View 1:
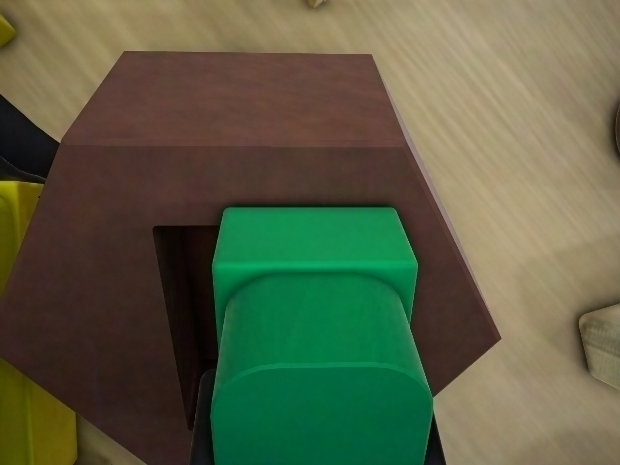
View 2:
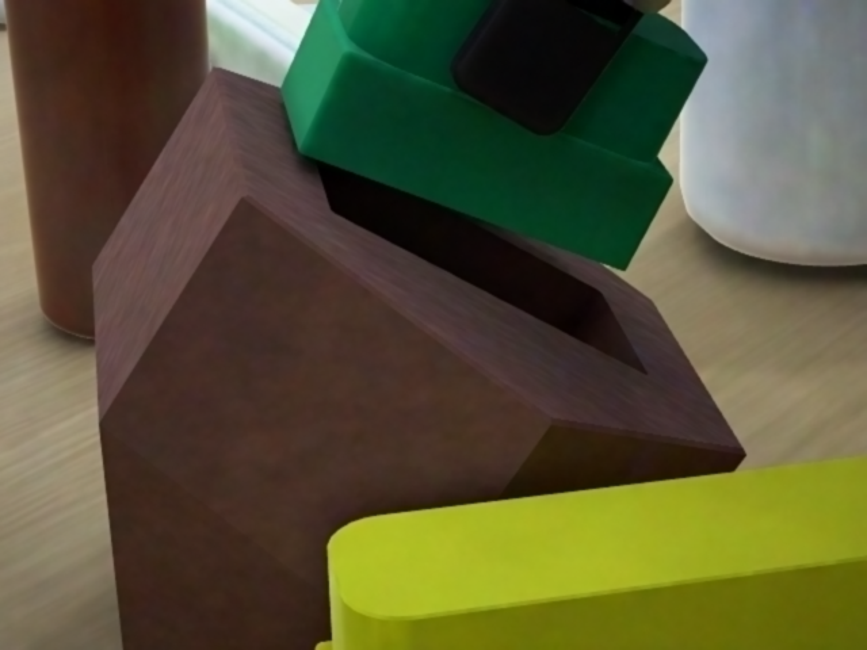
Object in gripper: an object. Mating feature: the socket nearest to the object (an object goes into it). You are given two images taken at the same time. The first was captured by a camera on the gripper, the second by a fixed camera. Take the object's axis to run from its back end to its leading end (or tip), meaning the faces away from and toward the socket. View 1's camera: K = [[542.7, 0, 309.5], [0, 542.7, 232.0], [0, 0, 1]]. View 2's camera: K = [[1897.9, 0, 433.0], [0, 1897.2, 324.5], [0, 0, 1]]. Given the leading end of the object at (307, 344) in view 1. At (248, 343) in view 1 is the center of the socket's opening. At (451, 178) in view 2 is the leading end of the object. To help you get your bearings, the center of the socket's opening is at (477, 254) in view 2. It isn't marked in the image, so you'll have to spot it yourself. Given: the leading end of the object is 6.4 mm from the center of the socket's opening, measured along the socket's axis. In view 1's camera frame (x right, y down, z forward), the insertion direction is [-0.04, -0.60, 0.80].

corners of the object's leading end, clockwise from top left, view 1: (223, 207), (397, 207), (370, 447), (237, 450)
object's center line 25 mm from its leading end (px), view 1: (313, 443)
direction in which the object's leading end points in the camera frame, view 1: [-0.04, -0.48, 0.88]
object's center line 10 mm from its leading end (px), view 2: (475, 129)
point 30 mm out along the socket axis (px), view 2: (574, 113)
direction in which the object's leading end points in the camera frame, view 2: [-0.42, 0.83, 0.36]
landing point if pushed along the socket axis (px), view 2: (432, 208)
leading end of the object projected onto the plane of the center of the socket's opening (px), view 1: (306, 321)

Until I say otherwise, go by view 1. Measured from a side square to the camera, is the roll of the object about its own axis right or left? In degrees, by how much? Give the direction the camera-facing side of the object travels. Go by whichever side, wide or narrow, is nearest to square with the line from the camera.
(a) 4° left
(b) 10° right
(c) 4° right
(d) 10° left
c

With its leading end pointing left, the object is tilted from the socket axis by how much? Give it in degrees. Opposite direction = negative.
0

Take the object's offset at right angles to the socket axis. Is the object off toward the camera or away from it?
toward

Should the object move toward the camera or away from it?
away

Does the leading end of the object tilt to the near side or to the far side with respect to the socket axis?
far side

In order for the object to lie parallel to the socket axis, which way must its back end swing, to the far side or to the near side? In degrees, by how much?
far side, 8°
